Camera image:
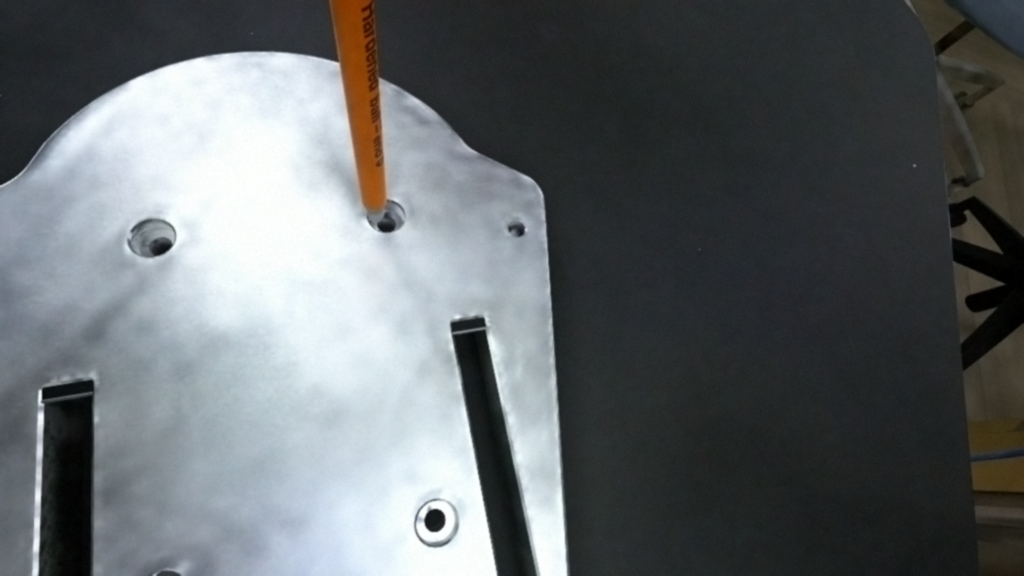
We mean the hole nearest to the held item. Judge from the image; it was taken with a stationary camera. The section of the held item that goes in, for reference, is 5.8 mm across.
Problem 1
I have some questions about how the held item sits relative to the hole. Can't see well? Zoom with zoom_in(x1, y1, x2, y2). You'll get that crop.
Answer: zoom_in(330, 170, 430, 270)
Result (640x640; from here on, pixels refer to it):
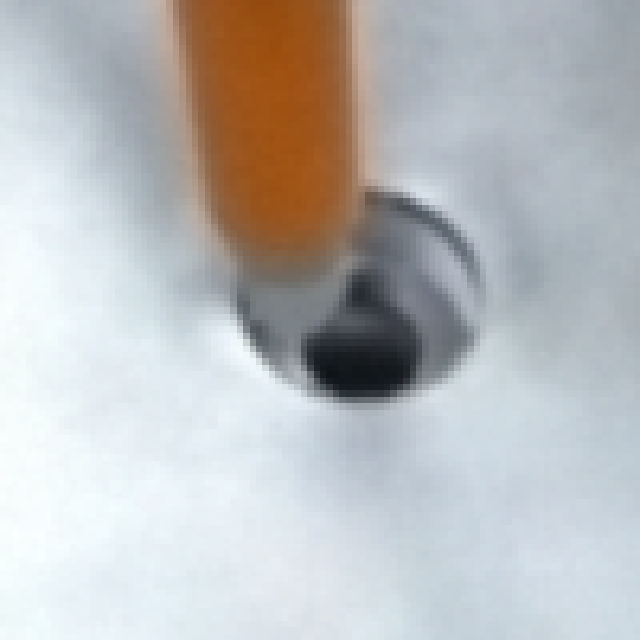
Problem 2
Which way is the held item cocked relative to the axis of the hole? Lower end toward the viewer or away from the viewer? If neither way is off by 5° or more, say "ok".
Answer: ok
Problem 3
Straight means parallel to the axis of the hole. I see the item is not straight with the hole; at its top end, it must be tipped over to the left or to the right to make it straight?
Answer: It must be tipped to the right.
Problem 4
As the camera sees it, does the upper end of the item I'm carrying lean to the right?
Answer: No
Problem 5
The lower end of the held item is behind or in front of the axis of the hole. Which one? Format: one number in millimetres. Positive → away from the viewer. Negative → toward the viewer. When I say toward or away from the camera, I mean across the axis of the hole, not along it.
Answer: -3
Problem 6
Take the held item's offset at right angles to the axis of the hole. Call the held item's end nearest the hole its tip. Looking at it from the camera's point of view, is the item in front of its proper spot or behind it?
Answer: front
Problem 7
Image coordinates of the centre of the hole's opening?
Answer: [361, 295]
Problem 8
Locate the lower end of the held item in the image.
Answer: [295, 302]
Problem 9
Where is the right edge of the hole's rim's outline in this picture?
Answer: [474, 296]
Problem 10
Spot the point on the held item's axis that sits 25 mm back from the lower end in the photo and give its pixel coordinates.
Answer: [266, 38]
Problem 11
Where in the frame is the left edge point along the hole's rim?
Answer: [246, 293]
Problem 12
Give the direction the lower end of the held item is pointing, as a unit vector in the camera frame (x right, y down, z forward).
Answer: [-0.19, 0.35, 0.92]
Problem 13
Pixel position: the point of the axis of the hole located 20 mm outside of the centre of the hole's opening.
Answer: [360, 106]
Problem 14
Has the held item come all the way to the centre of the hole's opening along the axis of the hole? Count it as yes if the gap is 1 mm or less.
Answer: no
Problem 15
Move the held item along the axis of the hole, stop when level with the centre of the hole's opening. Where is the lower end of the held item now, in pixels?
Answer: [297, 348]
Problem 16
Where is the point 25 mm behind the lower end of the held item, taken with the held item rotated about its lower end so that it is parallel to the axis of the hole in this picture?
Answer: [283, 49]
